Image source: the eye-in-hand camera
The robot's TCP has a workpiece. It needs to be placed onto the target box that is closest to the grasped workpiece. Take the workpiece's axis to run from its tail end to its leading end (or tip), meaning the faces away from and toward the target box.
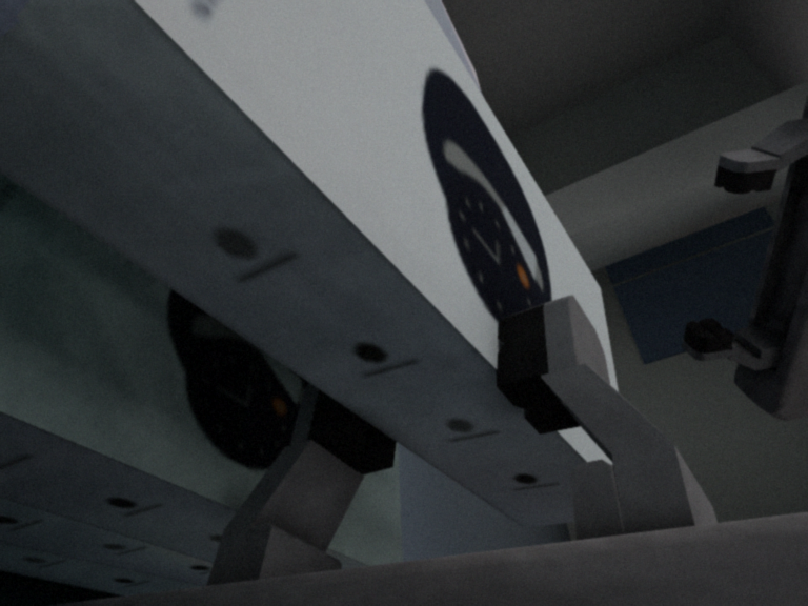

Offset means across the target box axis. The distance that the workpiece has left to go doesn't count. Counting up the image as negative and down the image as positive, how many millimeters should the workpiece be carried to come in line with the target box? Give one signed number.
+11 mm
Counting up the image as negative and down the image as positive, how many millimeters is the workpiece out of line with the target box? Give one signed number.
-11 mm
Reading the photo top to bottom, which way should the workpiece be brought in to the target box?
Toward the bottom
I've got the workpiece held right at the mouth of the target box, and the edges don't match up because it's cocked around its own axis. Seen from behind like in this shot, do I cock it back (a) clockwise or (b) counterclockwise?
b
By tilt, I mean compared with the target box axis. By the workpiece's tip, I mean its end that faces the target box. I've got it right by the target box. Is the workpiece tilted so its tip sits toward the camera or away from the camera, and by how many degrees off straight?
Tip away from the camera, 10°
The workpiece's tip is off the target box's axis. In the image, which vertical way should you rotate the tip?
Down
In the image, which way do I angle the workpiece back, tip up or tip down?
Tip down
